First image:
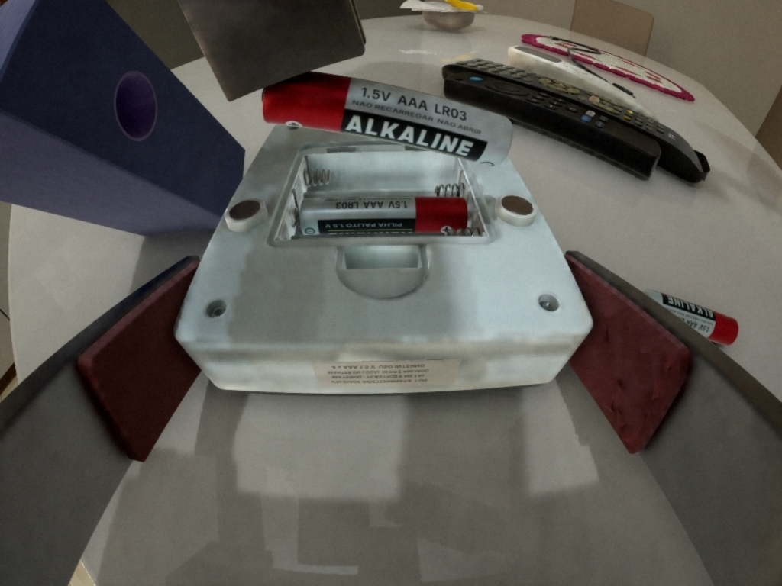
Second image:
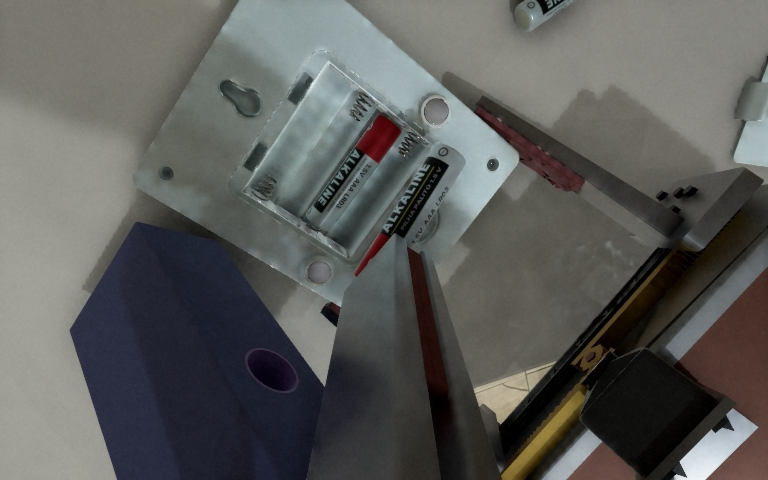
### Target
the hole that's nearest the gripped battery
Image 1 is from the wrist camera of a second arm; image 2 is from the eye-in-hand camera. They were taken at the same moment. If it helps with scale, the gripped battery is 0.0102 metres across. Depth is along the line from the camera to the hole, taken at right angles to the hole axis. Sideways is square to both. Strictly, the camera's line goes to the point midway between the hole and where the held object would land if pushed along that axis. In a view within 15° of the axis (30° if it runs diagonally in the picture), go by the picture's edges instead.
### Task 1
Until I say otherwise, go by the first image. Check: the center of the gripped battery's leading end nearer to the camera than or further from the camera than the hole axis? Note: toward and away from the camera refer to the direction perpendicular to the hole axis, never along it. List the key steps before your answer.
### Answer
The first image: leading end at (263, 94), hole at (137, 105)
The second image: leading end at (366, 288), hole at (272, 369)
Let g be the gap along the axis, d the offset away from the first image's camera, and s the offset downward in the first image
s ≈ 3.5 mm
In the first image it looks 21.6 mm out along the axis: 0.8 g + 0.6 d - 0.02 s = 21.6
In the second image it looks 7.5 mm across the axis (right is positive): -1.0 d - 0.03 s = 7.5
Solving: g = 32.8 mm, d = -7.6 mm
Answer: Nearer
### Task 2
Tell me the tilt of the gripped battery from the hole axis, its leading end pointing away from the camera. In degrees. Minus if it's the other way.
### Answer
-3
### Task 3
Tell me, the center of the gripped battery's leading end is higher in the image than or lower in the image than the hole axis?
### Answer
Lower
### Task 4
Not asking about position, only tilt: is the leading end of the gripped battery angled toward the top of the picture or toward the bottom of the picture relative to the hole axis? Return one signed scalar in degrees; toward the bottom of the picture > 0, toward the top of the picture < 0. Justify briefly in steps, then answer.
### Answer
Leading end at (263, 94)
30 mm back along its center line: (431, 122)
If it were straight, that would be at (438, 86)
The difference has a component of 37.8 px toward the bottom of the picture
At about 5.47 px/mm, that's 37.8 / 5.47 = 6.9 mm
Its rear end leans asin(6.9 / 30) = 13° that way, so its leading end points toward the top of the picture
Answer: -13
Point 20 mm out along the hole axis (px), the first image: (213, 85)
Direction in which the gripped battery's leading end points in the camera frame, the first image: [-0.97, -0.13, -0.21]
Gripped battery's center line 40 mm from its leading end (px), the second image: (442, 165)
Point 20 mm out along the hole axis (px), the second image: (313, 313)
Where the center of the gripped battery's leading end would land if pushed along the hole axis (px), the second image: (298, 378)
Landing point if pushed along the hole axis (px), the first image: (119, 127)
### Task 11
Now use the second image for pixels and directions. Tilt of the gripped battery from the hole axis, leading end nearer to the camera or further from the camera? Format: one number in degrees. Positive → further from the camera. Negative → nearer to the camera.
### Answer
-13
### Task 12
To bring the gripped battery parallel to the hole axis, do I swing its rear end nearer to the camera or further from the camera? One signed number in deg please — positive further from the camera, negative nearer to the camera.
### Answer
-13
